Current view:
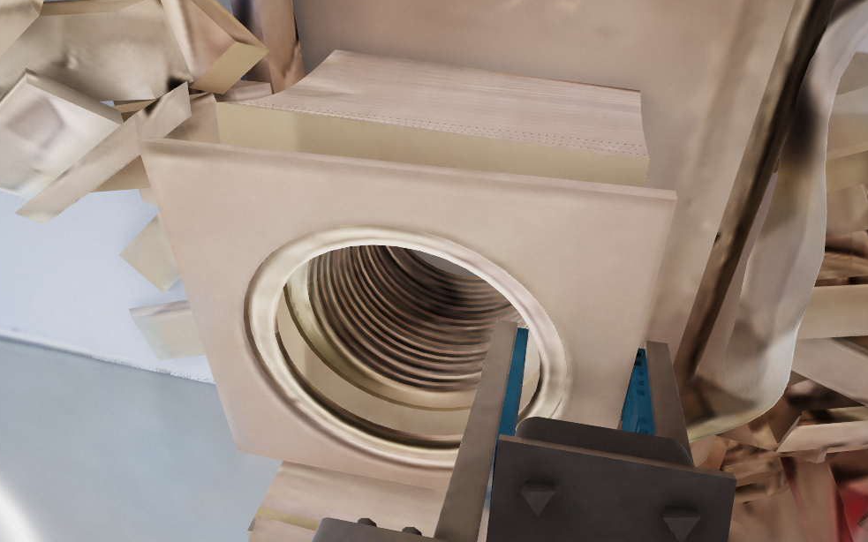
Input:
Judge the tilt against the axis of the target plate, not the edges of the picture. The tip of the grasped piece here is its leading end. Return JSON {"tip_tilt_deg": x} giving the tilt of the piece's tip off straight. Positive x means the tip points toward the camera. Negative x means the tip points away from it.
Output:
{"tip_tilt_deg": 6}
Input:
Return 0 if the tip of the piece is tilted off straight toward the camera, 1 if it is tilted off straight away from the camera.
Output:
0
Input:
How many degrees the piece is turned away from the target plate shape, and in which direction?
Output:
2° counterclockwise
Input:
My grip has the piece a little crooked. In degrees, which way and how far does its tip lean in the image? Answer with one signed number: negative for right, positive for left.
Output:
2°
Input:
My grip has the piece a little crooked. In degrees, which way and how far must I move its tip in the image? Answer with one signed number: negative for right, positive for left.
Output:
-2°
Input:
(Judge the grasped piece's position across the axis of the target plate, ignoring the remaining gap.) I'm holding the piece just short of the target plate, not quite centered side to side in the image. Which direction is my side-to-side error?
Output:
Rightward.
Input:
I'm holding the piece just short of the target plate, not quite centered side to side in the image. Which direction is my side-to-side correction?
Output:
Leftward.
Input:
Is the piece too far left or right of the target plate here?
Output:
right
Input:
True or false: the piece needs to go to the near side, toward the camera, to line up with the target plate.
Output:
False
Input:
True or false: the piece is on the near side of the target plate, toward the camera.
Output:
True
